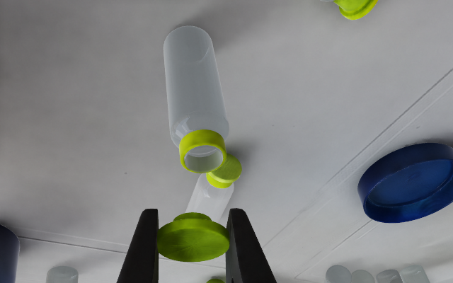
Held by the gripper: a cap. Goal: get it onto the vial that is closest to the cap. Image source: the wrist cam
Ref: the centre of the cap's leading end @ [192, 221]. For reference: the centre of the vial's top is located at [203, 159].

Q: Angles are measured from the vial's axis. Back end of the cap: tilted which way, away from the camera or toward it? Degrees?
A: Away from the camera, 4°

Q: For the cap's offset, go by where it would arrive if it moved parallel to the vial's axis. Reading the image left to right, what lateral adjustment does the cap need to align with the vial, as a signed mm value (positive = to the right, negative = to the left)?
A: +5 mm

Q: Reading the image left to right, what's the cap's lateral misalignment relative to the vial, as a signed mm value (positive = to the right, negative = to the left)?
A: -5 mm

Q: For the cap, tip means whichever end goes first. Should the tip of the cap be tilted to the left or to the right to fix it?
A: The tip should be tilted to the left.

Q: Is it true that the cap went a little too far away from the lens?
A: No

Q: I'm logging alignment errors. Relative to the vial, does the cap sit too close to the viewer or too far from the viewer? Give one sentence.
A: It sits too close to the viewer.

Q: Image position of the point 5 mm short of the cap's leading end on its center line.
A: [192, 240]

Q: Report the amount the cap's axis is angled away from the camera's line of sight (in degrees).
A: 61°

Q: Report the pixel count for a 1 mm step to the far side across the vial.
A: 2.1

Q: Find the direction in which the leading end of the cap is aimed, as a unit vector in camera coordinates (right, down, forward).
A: [-0.05, -0.78, 0.62]

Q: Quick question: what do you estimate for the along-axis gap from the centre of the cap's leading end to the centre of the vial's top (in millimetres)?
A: 29 mm

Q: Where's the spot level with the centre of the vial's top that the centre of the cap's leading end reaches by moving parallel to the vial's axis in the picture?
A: [182, 136]
